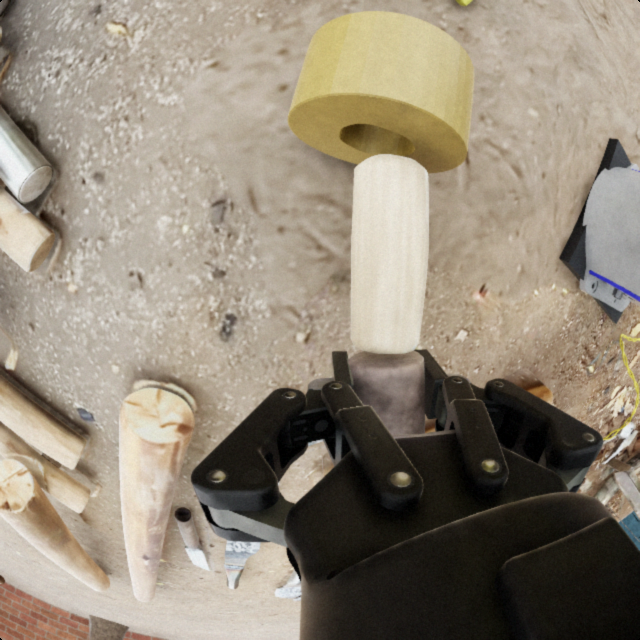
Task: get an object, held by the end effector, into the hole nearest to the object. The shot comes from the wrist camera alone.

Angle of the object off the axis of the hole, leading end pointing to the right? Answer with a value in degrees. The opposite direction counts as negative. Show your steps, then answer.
Leading end at [388, 164]
50 mm back along its center line: [391, 261]
If it were straight, that would be at [368, 259]
The difference has a component of 22.3 px to the right
At about 2.04 px/mm, that's 22.3 / 2.04 = 10.9 mm
Its tail end leans asin(10.9 / 50) = 13° that way, so its leading end points to the left
Answer: -13
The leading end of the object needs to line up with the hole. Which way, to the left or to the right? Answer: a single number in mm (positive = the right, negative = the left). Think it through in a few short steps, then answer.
Leading end at [388, 164], hole at [376, 141]
Gap along the axis ≈ 13.4 mm
Pushed straight in, it lands at [392, 141]
Its miss has a component of 16.3 px to the right
Scale that way ≈ 1.94 px/mm
Offset = 16.3 / 1.94 = 8.4 mm
Answer: -8.4
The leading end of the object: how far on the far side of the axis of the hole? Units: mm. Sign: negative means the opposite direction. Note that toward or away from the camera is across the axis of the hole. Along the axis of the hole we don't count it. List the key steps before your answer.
Leading end at [388, 164], hole at [376, 141]
Gap along the axis ≈ 13.4 mm
Pushed straight in, it lands at [392, 141]
Its miss has a component of 3.4 px nearer to the camera
Scale that way ≈ 0.73 px/mm
Offset = 3.4 / 0.73 = 4.7 mm
Answer: -4.7
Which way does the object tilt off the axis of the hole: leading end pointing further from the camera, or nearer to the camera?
Further
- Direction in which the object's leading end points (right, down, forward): [0.00, -0.99, -0.11]
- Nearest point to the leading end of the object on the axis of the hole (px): [371, 164]
